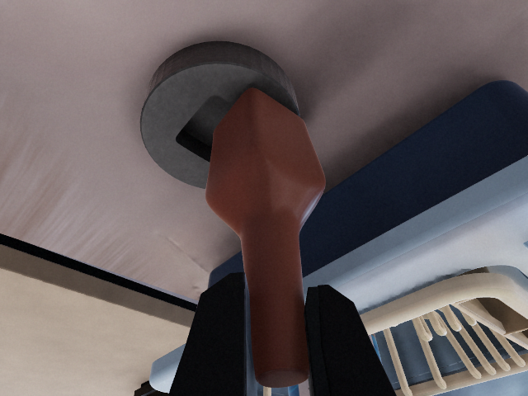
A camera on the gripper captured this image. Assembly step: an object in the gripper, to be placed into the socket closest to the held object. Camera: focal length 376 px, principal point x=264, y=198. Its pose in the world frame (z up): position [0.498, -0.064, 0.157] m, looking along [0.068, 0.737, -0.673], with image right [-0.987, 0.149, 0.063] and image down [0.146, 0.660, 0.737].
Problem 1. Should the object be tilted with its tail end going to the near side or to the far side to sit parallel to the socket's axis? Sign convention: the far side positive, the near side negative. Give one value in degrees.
+1
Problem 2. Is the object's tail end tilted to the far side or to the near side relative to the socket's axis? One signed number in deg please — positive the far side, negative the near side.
-1
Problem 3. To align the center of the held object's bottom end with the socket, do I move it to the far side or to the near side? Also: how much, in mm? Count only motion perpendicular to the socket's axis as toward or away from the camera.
Far side, 6.7 mm
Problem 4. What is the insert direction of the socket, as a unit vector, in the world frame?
[0.00, 0.00, -1.00]
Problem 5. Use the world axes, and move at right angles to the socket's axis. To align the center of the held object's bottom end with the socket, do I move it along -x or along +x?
+x
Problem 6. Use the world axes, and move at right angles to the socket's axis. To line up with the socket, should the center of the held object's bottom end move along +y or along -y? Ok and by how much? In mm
+y, 3.8 mm
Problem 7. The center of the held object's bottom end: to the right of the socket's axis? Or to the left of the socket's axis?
Right
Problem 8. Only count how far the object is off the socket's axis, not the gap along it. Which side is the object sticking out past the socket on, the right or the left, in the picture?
right
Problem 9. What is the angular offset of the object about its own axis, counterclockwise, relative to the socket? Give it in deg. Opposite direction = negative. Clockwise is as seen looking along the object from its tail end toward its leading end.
+4
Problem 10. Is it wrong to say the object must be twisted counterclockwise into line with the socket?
Yes
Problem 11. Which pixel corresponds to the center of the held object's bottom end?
x=258, y=128
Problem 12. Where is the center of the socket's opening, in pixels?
x=222, y=136
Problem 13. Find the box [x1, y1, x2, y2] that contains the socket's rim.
[171, 91, 273, 173]
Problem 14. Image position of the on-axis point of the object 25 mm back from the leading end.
x=262, y=165
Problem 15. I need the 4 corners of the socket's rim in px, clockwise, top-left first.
x=213, y=91, x=273, y=133, x=229, y=173, x=171, y=140
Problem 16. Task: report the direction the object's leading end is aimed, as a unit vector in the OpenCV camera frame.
[-0.06, -0.72, 0.69]
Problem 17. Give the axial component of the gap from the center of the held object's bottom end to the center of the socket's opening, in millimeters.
3.0 mm
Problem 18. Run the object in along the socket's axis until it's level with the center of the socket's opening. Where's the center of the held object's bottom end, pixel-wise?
x=258, y=124
